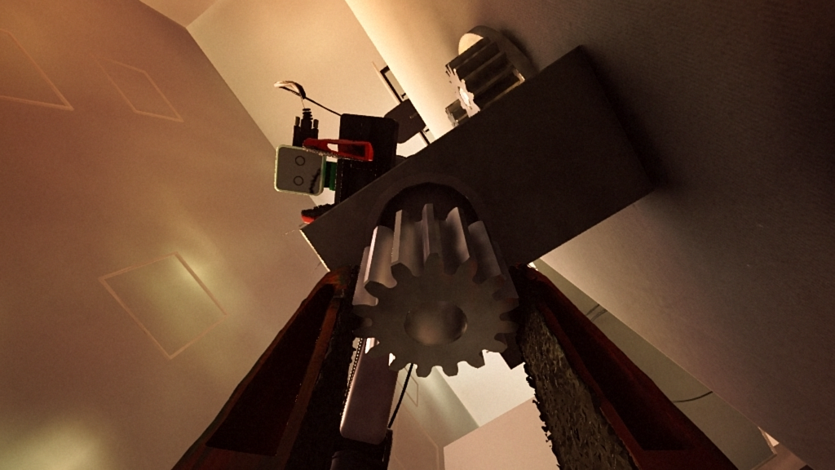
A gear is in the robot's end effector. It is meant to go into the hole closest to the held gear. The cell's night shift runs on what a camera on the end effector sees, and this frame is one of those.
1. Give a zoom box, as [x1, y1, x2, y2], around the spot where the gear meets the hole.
[330, 160, 550, 380]
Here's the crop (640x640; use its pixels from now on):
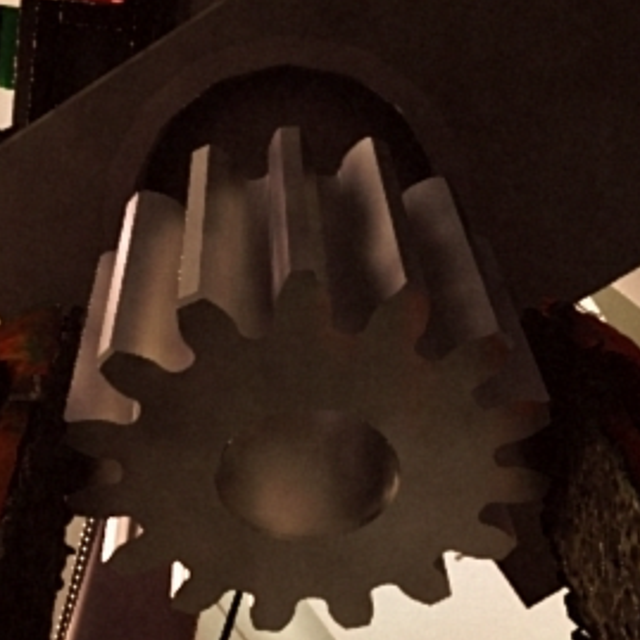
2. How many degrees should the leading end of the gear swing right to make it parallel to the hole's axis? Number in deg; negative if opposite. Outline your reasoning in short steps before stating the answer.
Leading end at [295, 302]
20 mm back along its center line: [304, 434]
If it were straight, that would be at [297, 364]
The difference has a component of 7.7 px right
At about 11.35 px/mm, that's 7.7 / 11.35 = 0.7 mm
Its tail end leans asin(0.7 / 20) = 2° that way, so its leading end points left
Final answer: 2
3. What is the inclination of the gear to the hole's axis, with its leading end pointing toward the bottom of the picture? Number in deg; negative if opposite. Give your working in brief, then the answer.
Leading end at [295, 302]
20 mm back along its center line: [304, 434]
If it were straight, that would be at [297, 364]
The difference has a component of 75.3 px toward the bottom of the picture
At about 10.71 px/mm, that's 75.3 / 10.71 = 7.0 mm
Its tail end leans asin(7.0 / 20) = 20° that way, so its leading end points toward the top of the picture
Final answer: -20
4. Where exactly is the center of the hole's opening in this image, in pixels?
[288, 225]
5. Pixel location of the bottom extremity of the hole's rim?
[287, 376]
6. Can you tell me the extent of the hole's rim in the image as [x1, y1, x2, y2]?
[131, 66, 446, 374]
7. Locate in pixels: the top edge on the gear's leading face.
[300, 124]
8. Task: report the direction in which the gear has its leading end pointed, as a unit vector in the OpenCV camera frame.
[-0.01, -0.52, 0.86]
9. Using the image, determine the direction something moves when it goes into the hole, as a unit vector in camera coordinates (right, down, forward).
[0.03, -0.18, 0.98]
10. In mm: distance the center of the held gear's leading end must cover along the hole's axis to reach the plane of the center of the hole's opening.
Can't tell exactly from nearly end-on: about 28 to 43 mm. A look from the side would help.
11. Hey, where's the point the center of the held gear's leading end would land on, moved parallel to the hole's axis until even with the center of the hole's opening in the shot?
[291, 229]
